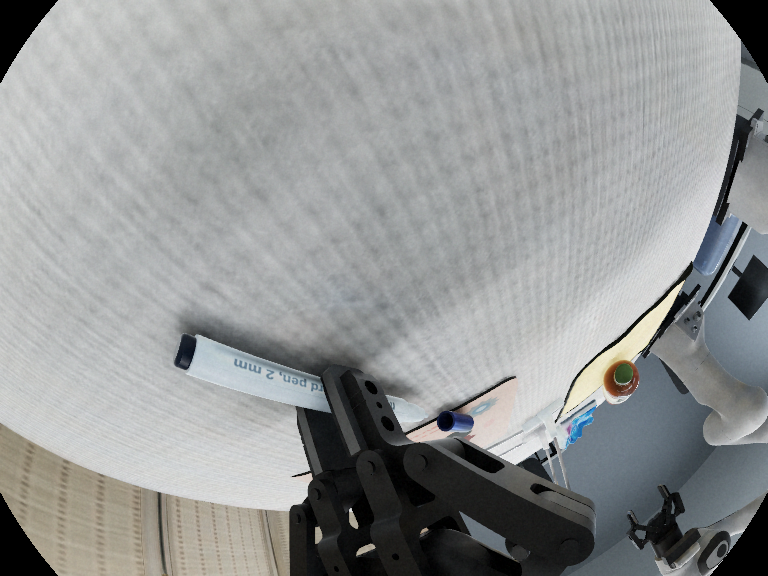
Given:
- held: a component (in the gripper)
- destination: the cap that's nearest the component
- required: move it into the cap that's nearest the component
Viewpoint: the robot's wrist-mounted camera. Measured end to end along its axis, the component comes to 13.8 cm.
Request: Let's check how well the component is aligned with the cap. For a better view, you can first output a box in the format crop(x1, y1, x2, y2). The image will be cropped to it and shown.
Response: crop(390, 360, 490, 460)
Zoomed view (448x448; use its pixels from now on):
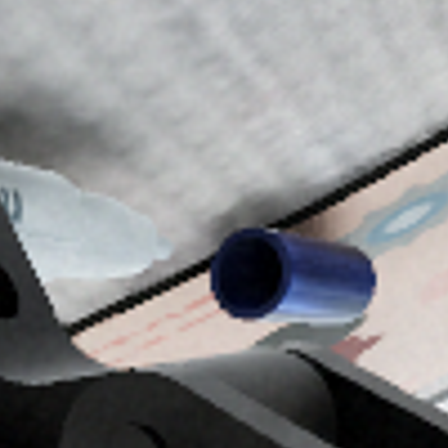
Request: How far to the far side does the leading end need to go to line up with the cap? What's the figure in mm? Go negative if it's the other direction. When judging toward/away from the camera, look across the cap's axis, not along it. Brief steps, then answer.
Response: Leading end at x=163, y=248, cap at x=249, y=273
Gap along the axis ≈ 32.2 mm
Pushed straight in, it lands at x=282, y=264
Its miss has a component of 31.7 px to the near side
Scale that way ≈ 5.63 px/mm
Offset = 31.7 / 5.63 = 5.6 mm
Answer: 5.6
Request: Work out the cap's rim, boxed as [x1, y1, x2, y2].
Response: [217, 237, 282, 310]
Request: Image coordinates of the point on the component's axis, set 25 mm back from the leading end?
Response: x=46, y=229
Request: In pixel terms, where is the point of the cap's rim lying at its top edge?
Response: x=255, y=237
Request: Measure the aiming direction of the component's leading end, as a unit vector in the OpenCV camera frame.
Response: [0.66, 0.41, 0.63]
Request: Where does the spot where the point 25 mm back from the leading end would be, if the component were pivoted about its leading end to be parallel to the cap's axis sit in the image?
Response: x=45, y=229
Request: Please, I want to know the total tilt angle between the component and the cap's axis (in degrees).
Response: 1°
